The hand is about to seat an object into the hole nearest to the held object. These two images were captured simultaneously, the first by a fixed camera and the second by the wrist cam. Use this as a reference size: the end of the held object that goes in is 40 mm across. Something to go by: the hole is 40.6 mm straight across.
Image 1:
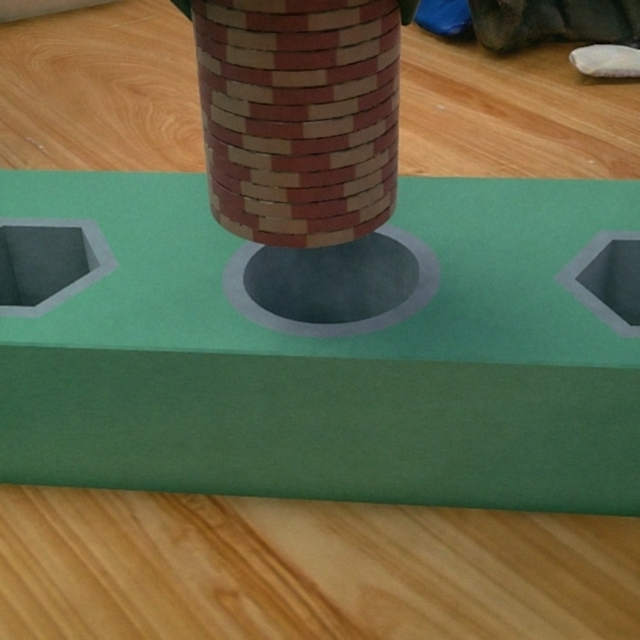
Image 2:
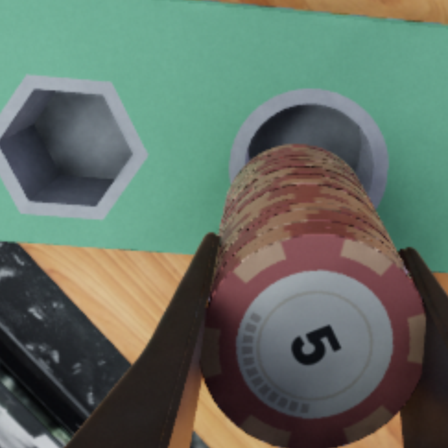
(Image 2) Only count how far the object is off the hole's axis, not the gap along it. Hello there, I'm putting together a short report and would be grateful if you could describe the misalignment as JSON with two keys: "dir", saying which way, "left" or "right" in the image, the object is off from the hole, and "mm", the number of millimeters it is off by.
{"dir": "left", "mm": 5.8}

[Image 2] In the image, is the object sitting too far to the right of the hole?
No

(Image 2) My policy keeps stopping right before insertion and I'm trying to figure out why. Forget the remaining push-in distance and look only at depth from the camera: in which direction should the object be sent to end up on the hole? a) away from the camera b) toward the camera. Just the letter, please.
b
